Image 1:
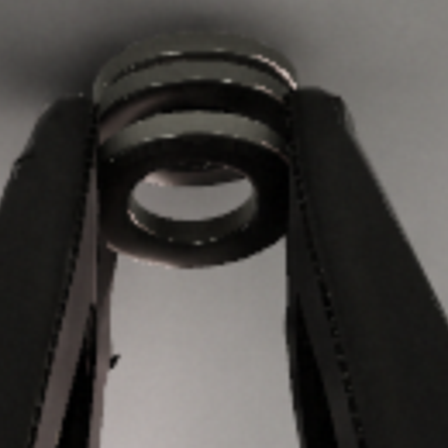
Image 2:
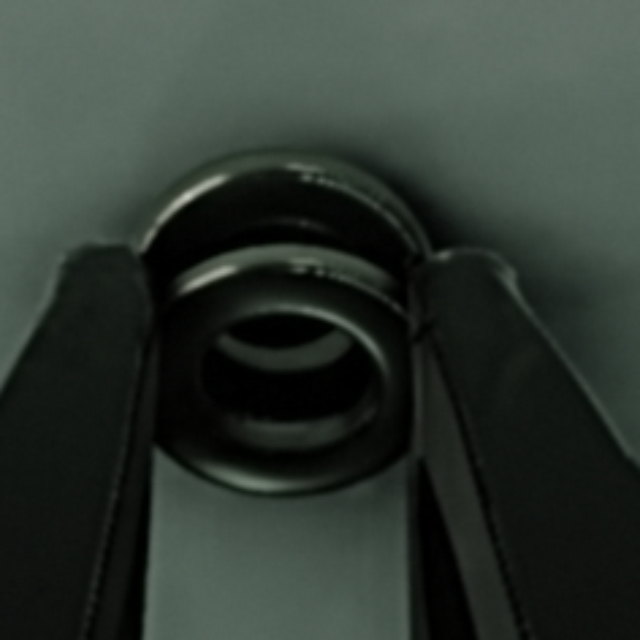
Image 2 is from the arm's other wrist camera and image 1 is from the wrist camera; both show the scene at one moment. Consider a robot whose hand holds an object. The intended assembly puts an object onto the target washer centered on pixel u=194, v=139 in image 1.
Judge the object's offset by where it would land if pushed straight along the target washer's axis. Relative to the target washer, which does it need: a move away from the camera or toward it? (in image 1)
away
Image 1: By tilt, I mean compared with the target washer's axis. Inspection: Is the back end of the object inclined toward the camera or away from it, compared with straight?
The back end is inclined 7° toward the camera.
